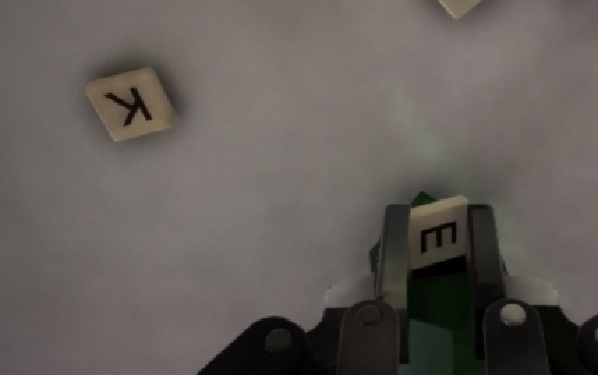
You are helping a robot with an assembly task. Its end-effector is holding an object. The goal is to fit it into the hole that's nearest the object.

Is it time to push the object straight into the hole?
No. Turn the object 15° clockwise, as seen from its rear end. Then guide it straight in.
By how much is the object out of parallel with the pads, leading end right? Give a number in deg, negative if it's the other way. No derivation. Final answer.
0
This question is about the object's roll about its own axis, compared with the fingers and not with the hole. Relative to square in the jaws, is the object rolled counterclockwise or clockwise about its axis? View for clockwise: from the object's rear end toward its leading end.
Counterclockwise
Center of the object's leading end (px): (437, 257)
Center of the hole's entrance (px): (438, 267)
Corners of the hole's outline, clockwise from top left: (402, 264), (469, 255), (474, 270), (405, 280)
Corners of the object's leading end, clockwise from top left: (405, 261), (463, 244), (470, 253), (411, 272)
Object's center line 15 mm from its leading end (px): (437, 216)
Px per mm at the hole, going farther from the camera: 2.4
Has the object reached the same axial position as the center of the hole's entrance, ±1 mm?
No
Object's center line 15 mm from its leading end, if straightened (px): (436, 217)
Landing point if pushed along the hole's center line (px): (438, 267)
